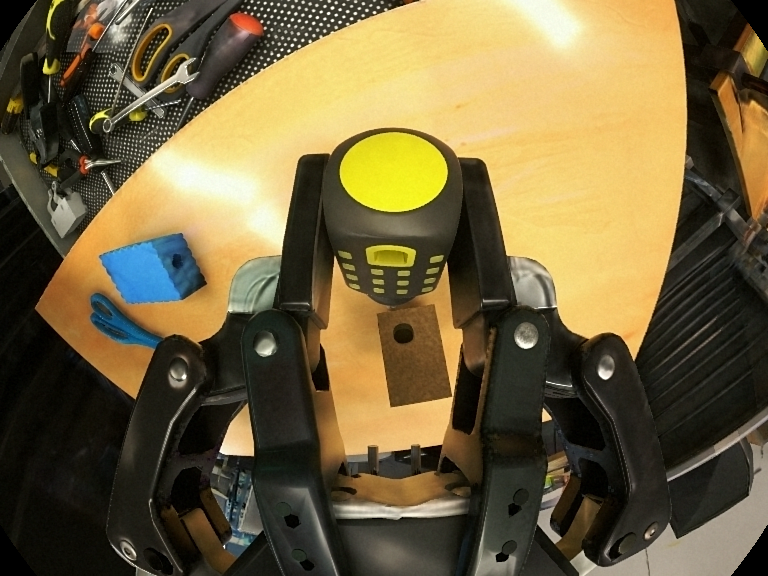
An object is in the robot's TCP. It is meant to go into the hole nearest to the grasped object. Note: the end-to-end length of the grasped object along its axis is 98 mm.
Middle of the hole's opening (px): [403, 333]
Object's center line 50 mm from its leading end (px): [392, 263]
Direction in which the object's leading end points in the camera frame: [0.01, 0.33, 0.94]
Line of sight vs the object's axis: 16°
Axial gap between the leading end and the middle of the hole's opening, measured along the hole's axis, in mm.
Can't tell exactly from nearly end-on: probably 24 to 43 mm. A look from the side would help.
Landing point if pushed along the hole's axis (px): [393, 320]
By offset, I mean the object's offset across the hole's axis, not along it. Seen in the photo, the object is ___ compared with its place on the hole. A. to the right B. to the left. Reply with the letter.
B
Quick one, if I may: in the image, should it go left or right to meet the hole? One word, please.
right
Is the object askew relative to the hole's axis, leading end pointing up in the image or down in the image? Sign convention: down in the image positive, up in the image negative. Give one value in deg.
-2
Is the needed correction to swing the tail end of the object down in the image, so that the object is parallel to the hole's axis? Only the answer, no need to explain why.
No
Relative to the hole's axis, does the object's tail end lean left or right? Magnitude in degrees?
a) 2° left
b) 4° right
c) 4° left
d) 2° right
b
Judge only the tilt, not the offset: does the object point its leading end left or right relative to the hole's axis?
Left
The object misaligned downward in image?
No
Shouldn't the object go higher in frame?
No
